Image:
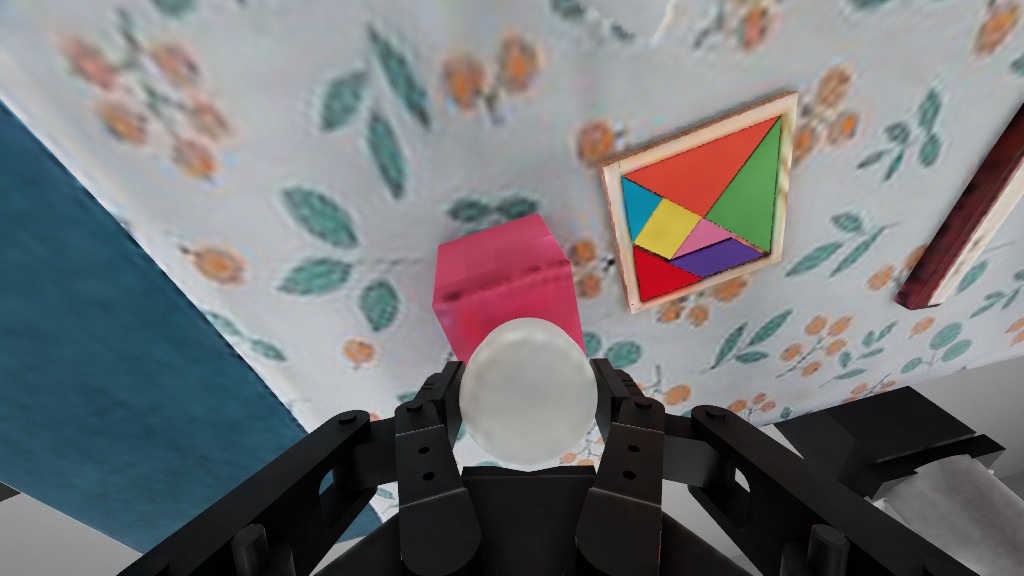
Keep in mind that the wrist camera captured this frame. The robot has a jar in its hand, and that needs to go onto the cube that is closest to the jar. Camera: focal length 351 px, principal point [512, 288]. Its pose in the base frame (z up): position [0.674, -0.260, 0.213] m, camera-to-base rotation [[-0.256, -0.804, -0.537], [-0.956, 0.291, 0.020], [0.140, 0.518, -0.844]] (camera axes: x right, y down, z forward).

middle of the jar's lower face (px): [526, 371]
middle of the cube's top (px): [518, 338]
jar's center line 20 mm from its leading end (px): [526, 390]
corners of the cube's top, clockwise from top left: [428, 303], [569, 260], [590, 366], [476, 401]
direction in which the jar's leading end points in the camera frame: [0.04, -0.16, 0.99]
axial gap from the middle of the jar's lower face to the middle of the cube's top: 0.024 m
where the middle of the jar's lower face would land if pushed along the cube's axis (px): [518, 338]
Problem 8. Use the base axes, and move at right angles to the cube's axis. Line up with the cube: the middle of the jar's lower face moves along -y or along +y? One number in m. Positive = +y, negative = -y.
0.000
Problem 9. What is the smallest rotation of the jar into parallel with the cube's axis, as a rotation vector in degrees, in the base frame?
[4, -25, 0]
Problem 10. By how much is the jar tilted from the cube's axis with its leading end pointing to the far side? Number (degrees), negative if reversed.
24
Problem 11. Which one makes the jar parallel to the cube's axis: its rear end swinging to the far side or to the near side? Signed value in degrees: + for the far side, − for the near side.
24
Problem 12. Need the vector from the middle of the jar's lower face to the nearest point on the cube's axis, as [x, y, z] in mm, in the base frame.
[0.3, 0.3, 0.0]
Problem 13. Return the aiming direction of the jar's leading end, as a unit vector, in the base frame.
[-0.42, -0.07, -0.91]
